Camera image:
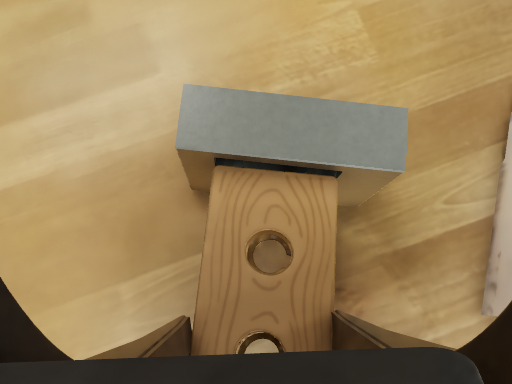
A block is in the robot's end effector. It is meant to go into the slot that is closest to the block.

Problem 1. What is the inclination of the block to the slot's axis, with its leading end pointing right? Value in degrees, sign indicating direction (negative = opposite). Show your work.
Leading end at (275, 172)
50 mm back along its center line: (261, 329)
If it were straight, that would be at (260, 329)
The difference has a component of 1.2 px right
At about 3.3 px/mm, that's 1.2 / 3.3 = 0.4 mm
Its tail end leans asin(0.4 / 50) = 0° that way
Answer: 0
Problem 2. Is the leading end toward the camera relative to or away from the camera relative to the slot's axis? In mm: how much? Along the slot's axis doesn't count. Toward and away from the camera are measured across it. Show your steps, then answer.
Leading end at (275, 172), slot at (277, 168)
Gap along the axis ≈ 0.9 mm
Pushed straight in, it lands at (275, 170)
Its miss has a component of 1.7 px away from the camera
Scale that way ≈ 0.76 px/mm
Offset = 1.7 / 0.76 = 2.2 mm
Answer: away, 2.2 mm
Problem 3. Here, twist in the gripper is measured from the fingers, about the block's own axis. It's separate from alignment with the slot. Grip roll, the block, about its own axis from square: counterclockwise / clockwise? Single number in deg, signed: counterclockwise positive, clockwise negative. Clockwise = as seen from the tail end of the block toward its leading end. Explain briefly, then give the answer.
Across its leading end, its midline runs from (215, 167) to (335, 177)
Square in the fingers, that would run from (215, 167) to (335, 177)
So it's rolled about 0°
Answer: 0
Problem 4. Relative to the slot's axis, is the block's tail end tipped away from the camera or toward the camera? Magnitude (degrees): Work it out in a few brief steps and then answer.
If it were straight, the block would be seen about 76° from end-on
It's seen about 69° from end-on
Its tail end leans 76 - 69 = 7° toward the camera, so its leading end points away from the camera
Answer: toward, 7°
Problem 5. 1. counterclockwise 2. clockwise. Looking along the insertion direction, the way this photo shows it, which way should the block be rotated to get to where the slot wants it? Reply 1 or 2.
2
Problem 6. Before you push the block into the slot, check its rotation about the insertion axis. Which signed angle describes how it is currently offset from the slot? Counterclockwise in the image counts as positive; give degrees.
+4°
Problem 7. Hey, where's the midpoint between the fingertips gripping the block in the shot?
(257, 324)
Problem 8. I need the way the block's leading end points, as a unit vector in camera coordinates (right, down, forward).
[0.09, -0.94, 0.33]
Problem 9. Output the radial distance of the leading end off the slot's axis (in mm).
2.4 mm
